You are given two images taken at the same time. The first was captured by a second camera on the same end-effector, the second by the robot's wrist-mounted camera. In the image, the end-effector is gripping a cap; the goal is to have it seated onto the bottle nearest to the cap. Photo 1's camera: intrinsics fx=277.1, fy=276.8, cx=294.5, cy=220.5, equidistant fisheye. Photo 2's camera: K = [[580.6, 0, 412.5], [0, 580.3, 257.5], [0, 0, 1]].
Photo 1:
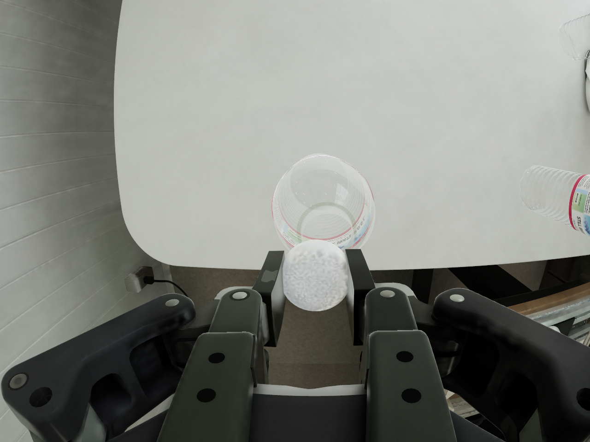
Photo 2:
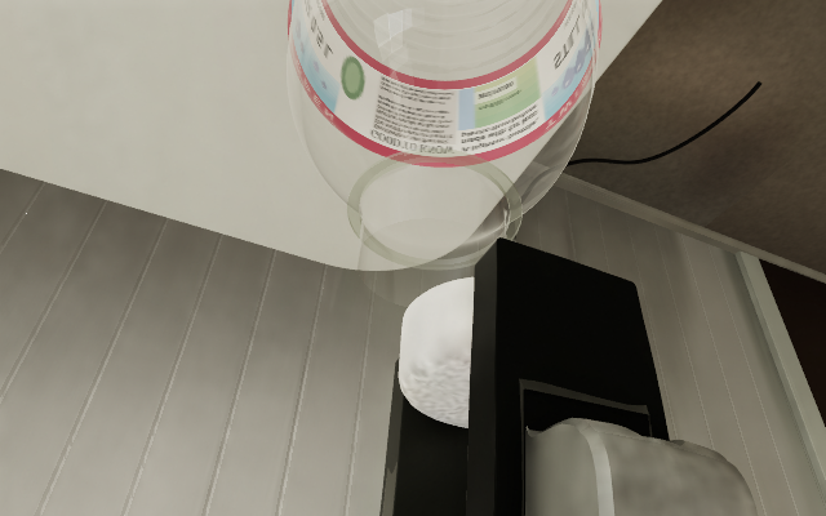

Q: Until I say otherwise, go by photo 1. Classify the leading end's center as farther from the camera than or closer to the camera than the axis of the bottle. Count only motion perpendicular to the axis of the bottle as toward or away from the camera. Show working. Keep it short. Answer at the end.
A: Photo 1: leading end at (315, 270), bottle at (328, 239)
Photo 2: leading end at (492, 327), bottle at (431, 269)
Let g be the gap along the axis, d the offset away from photo 1's camera, and s the offset to the right in photo 1
s ≈ -6.1 mm
In photo 1 it looks 12.6 mm out along the axis: 0.33 g + 0.94 d + 0.07 s = 12.6
In photo 2 it looks 8.7 mm out along the axis: 0.8 g + 0.19 d - 0.58 s = 8.7
Solving: g = 3.4 mm, d = 12.6 mm
Answer: Farther
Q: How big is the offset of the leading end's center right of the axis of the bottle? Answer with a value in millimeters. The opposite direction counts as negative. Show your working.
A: Leading end at (315, 270), bottle at (328, 239)
Gap along the axis ≈ 3.5 mm
Pushed straight on, it lands at (315, 267)
Its miss has a component of 14.3 px left
Scale that way ≈ 2.34 px/mm
Offset = 14.3 / 2.34 = 6.1 mm
Answer: -6.1
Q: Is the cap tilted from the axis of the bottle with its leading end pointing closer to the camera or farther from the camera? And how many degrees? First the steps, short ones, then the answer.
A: If it were straight, the cap would be seen about 26° from end-on
It's seen about 24° from end-on
Its back end leans 26 - 24 = 2° closer to the camera, so its leading end points farther from the camera
Answer: 2° farther
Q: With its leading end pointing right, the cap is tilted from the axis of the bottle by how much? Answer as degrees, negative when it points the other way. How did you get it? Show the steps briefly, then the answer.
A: Leading end at (315, 270)
10 mm back along its center line: (315, 281)
If it were straight, that would be at (316, 281)
The difference has a component of 0.5 px left
At about 2.55 px/mm, that's 0.5 / 2.55 = 0.2 mm
Its back end leans asin(0.2 / 10) = 1° that way, so its leading end points right
Answer: 1
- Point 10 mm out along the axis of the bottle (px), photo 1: (329, 247)
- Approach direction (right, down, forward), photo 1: [0.06, -0.27, 0.96]
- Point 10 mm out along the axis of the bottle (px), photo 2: (428, 326)
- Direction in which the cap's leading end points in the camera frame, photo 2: [0.09, -0.79, 0.61]
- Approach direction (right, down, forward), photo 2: [0.06, -0.78, 0.62]
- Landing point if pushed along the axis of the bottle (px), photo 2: (492, 308)
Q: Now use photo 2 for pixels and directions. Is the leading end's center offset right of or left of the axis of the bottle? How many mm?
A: 9.4 mm right
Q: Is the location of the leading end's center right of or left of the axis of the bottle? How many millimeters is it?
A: 9.4 mm right
